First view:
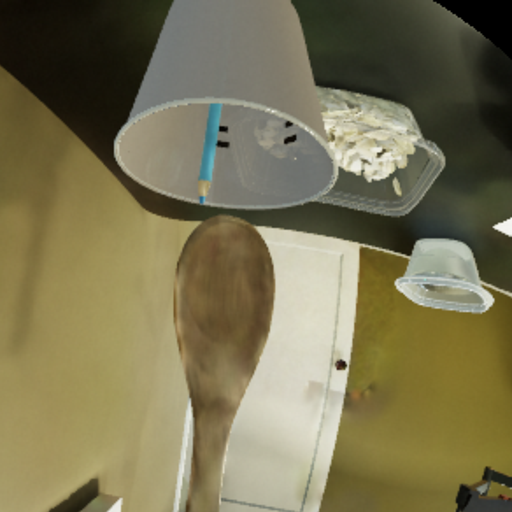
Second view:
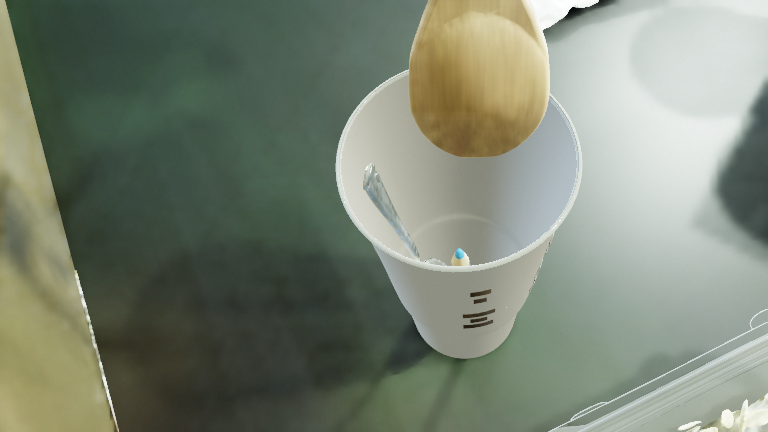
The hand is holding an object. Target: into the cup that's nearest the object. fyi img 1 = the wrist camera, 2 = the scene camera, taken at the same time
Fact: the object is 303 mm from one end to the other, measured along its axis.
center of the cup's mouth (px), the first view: (225, 167)
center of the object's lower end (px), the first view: (231, 218)
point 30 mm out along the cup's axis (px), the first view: (220, 224)
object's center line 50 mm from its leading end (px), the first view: (226, 317)
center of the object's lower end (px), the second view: (478, 153)
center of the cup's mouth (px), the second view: (456, 157)
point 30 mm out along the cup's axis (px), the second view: (454, 115)
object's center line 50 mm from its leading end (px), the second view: (477, 55)
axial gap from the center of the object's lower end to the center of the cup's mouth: 21.0 mm
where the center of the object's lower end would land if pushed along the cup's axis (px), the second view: (478, 181)
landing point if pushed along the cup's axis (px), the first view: (234, 180)
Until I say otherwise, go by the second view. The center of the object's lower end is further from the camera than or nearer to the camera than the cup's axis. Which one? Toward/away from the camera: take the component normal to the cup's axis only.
nearer
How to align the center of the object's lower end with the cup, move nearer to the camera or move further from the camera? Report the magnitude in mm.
further, 11.1 mm
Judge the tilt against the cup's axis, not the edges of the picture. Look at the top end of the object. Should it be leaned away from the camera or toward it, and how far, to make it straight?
Toward the camera, 8 degrees
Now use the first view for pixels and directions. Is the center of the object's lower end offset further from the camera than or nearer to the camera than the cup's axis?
further
